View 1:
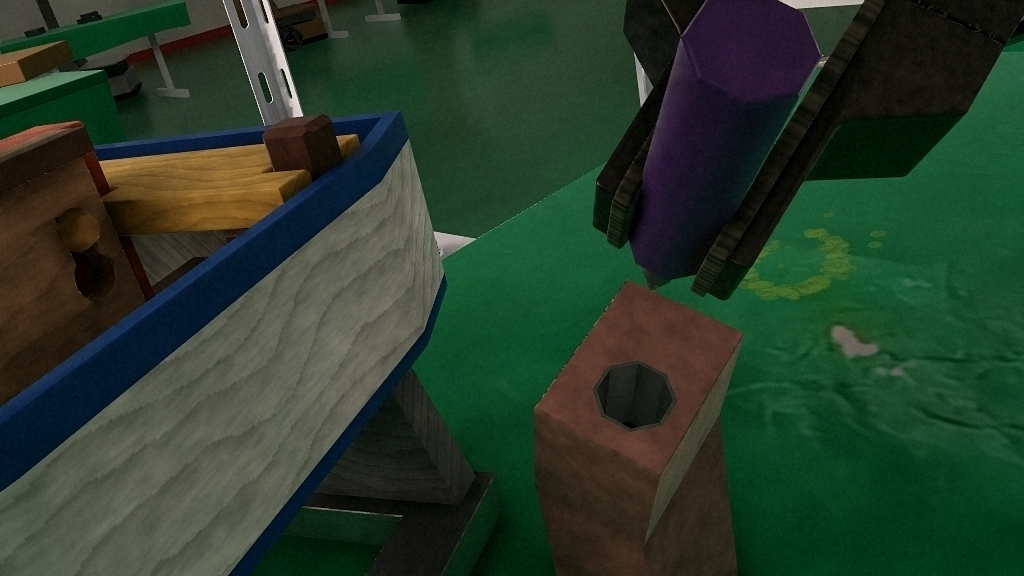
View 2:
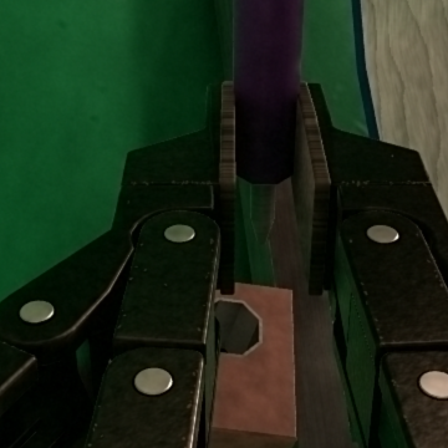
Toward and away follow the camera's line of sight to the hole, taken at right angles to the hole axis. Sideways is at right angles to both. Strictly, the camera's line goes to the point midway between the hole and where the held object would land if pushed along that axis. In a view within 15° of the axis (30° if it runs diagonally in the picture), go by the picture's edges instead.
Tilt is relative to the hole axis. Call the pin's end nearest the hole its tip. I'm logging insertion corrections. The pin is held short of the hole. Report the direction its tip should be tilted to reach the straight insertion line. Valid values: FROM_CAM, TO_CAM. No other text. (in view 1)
TO_CAM
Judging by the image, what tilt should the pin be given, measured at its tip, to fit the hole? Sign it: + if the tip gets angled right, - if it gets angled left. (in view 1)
5°
